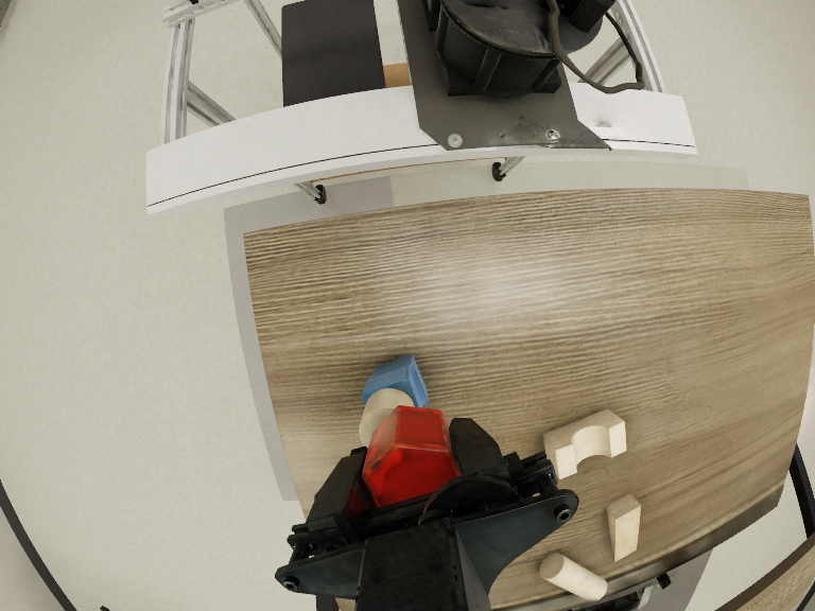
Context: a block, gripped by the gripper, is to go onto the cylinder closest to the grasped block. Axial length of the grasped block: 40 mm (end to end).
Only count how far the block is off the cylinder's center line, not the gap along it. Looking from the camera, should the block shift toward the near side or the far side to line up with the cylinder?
Near side
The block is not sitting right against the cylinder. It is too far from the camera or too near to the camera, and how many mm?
Too far from the camera, by 2 mm.
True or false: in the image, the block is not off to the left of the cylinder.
True
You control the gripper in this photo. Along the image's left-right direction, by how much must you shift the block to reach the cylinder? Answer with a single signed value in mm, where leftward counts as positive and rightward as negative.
+13 mm
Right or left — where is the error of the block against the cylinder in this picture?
Right
